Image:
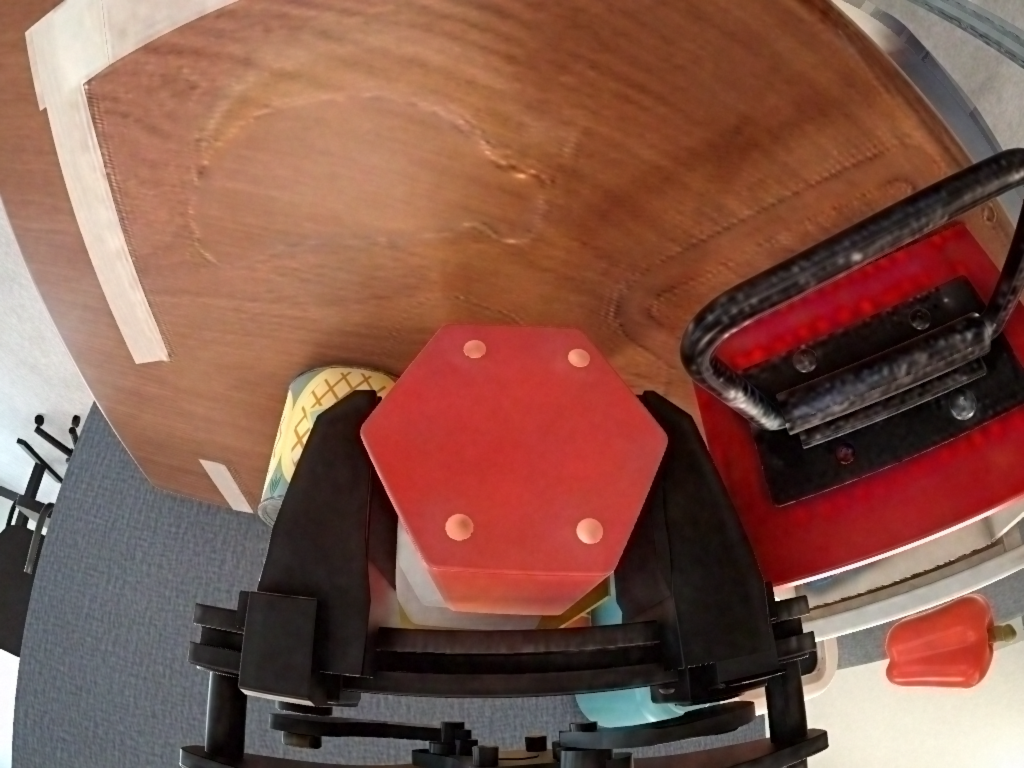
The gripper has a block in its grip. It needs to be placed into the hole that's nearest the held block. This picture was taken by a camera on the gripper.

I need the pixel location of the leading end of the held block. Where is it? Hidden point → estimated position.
(504, 525)

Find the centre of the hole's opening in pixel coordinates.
(469, 526)

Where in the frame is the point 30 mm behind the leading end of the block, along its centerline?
(513, 464)

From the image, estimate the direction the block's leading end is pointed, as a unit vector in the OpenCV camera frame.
[-0.06, 0.56, 0.83]

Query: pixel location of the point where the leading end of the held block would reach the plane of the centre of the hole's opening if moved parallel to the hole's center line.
(509, 527)

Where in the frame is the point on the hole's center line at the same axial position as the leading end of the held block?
(461, 522)

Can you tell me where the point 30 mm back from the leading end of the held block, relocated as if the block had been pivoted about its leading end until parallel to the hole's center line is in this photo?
(478, 509)

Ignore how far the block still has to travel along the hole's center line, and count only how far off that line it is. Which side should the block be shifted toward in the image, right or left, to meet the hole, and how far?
Left, 9.0 mm

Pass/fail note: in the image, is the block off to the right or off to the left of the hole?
Off to the right

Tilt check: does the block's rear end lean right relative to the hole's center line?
Yes

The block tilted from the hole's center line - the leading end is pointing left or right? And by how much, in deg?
Left, 10°

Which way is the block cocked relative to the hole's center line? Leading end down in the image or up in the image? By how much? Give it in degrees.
Down, 13°

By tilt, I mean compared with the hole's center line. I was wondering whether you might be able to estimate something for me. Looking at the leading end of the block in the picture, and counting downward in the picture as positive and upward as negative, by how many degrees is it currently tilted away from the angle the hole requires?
+13°
